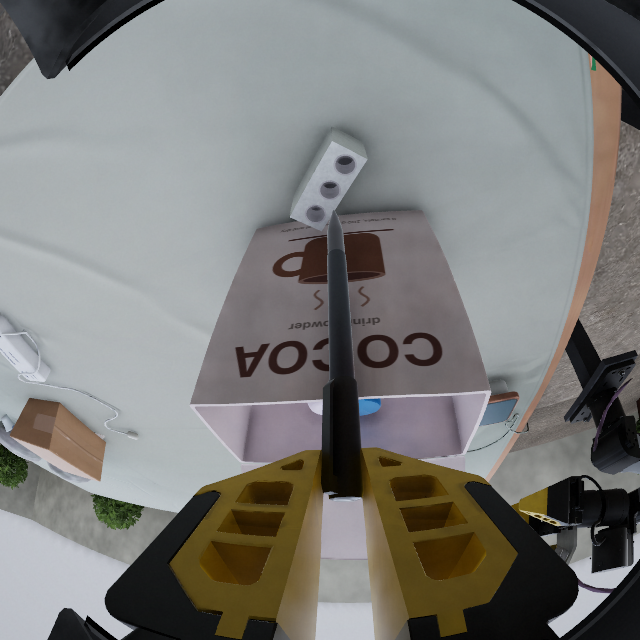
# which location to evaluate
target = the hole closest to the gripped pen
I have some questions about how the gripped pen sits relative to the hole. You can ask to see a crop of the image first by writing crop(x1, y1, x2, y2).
crop(280, 160, 380, 260)
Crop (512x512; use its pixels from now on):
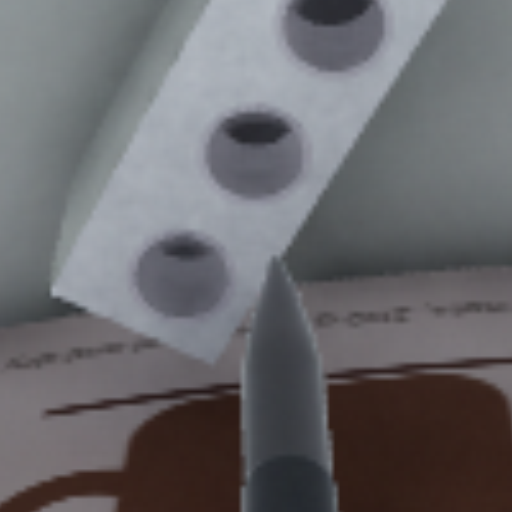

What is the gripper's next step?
Swing the gripped pen's rear end 4° nearer to the camera, pivoting on its leading end. Move the gripped pen 0.25 cm to the left and 0.28 cm nearer to the camera. Then guide it straight in.

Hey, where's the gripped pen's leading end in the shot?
(275, 256)

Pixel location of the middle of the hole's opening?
(254, 155)

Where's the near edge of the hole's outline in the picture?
(254, 111)

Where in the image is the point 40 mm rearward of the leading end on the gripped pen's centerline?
(286, 479)

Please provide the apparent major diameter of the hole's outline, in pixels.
99 px

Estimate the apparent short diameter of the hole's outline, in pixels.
87 px

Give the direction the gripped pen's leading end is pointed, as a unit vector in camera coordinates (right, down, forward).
[0.01, -0.77, 0.64]

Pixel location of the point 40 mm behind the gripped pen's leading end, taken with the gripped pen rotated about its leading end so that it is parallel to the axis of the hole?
(276, 458)

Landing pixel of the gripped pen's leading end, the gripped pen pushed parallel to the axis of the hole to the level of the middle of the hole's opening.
(275, 176)
